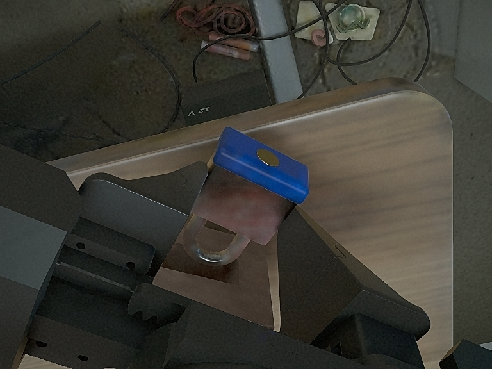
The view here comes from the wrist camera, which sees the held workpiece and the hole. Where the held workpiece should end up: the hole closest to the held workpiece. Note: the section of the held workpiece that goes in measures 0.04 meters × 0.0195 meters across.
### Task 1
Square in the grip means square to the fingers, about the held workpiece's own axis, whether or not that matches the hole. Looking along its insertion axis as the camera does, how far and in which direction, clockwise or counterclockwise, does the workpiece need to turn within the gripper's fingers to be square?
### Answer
It needs to turn 2° counterclockwise in the fingers.
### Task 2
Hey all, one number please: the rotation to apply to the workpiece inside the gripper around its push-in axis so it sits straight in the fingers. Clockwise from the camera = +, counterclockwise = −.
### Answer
-2°
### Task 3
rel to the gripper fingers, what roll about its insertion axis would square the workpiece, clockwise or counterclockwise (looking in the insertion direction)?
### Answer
counterclockwise
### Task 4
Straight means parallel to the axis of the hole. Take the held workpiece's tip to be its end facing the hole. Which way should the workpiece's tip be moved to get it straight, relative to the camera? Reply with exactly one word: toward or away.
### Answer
toward
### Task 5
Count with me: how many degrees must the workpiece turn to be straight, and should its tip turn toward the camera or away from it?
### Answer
5 degrees, toward the camera.
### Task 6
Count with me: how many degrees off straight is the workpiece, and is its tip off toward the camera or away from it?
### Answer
5 degrees, away from the camera.
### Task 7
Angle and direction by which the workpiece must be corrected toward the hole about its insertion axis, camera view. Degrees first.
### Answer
5° counterclockwise
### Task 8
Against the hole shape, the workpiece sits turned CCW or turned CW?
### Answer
CW
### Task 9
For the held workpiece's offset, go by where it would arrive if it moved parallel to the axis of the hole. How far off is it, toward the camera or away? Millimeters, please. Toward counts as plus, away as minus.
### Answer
+4.9 mm
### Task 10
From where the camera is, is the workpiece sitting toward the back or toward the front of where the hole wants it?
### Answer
front
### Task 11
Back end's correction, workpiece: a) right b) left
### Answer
b
